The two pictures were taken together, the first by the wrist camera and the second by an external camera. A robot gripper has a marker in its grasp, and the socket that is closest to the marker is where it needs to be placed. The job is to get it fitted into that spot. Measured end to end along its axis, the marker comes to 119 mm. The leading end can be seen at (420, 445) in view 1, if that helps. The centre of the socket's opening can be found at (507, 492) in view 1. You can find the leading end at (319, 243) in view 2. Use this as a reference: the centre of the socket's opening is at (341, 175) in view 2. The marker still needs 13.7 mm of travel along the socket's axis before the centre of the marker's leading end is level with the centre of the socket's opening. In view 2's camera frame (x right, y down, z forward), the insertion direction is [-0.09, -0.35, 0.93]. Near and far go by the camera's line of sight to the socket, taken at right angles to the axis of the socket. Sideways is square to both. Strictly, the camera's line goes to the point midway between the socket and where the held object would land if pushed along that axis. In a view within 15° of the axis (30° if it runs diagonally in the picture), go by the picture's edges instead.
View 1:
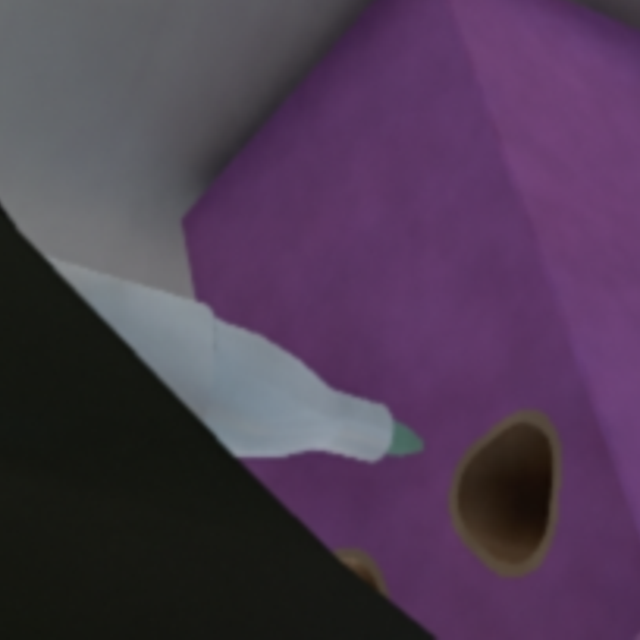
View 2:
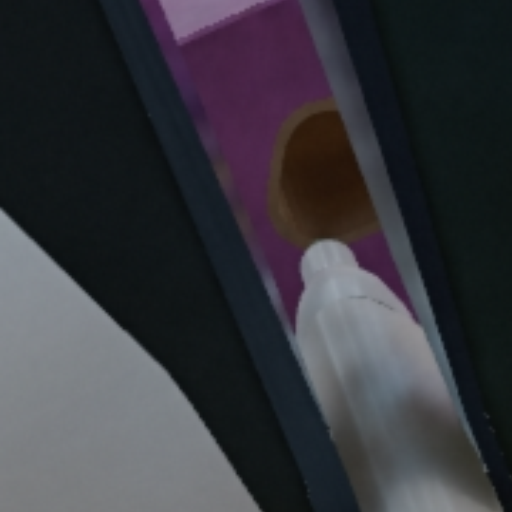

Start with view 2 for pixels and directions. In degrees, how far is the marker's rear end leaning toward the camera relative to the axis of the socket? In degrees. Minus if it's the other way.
0

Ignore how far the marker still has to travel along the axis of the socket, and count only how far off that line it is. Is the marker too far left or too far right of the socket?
left

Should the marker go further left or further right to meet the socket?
right

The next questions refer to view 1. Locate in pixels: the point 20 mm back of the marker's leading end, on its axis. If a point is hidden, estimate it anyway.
(233, 393)

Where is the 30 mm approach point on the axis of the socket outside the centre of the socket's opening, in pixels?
(241, 417)

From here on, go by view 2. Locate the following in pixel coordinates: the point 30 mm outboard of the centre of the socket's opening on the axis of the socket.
(393, 310)

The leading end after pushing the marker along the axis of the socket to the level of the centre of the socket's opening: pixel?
(297, 184)

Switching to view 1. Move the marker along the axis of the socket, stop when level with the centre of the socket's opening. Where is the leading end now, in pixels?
(538, 479)
